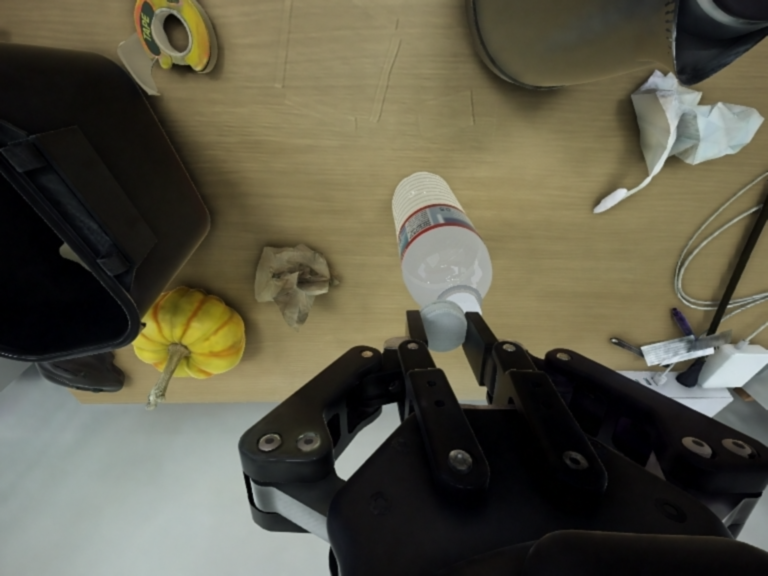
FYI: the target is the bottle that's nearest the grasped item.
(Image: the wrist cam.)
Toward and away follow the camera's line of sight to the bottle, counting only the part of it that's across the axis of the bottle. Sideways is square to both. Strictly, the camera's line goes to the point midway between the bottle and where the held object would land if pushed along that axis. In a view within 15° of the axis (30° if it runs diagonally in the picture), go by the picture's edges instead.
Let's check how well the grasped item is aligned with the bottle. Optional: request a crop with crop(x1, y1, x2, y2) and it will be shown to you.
crop(380, 250, 530, 400)
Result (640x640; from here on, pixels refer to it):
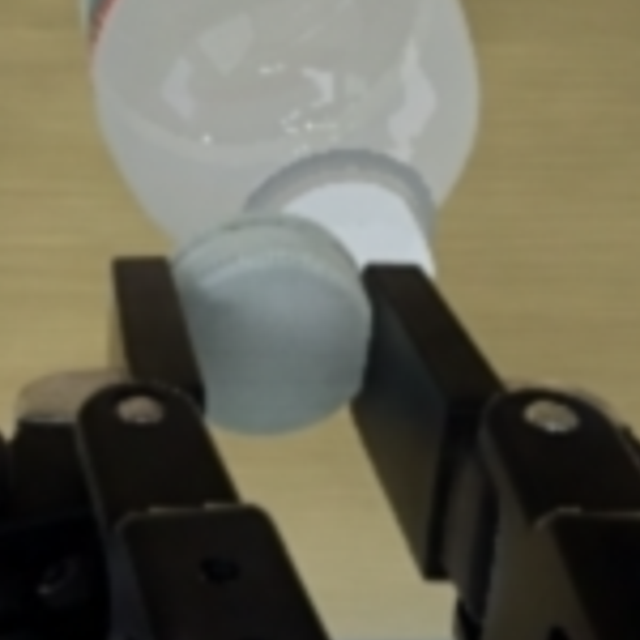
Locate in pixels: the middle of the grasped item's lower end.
(255, 304)
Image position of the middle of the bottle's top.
(353, 284)
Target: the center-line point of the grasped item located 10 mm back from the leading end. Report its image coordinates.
(267, 346)
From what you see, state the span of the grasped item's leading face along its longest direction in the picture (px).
216 px
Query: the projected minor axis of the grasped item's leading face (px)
181 px
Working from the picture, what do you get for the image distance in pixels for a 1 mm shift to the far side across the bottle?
5.2
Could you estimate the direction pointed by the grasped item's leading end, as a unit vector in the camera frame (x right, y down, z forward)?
[0.02, -0.43, 0.90]
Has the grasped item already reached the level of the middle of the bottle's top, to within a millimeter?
no
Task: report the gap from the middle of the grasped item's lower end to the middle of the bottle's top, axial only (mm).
8.8 mm
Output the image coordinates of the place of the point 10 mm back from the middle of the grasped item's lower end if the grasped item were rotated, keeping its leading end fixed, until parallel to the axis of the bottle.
(270, 358)
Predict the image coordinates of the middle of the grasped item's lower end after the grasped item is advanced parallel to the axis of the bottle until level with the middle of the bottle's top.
(244, 260)
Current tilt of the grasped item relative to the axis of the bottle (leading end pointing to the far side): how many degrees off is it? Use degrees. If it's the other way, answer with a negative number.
11
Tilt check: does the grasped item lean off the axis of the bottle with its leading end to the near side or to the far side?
far side
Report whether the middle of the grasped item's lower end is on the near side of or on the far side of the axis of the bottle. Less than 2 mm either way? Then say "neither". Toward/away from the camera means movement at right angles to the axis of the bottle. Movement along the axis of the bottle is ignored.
near side
